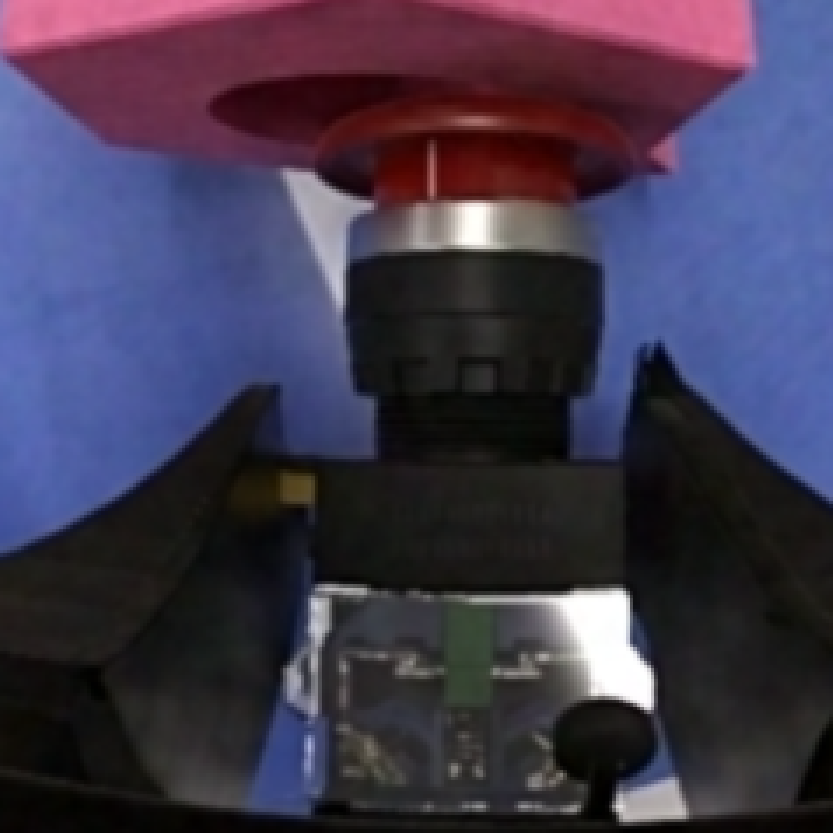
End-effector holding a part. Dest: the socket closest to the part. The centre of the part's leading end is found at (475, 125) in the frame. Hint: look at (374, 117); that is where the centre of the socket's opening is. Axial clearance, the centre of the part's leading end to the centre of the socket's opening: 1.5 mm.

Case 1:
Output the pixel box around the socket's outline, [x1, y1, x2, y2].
[207, 72, 540, 150]
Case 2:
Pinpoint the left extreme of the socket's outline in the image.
(210, 115)
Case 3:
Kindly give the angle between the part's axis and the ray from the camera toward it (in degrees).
72
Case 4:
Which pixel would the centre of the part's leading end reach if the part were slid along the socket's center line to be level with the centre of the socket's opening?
(475, 112)
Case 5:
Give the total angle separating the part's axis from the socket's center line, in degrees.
5
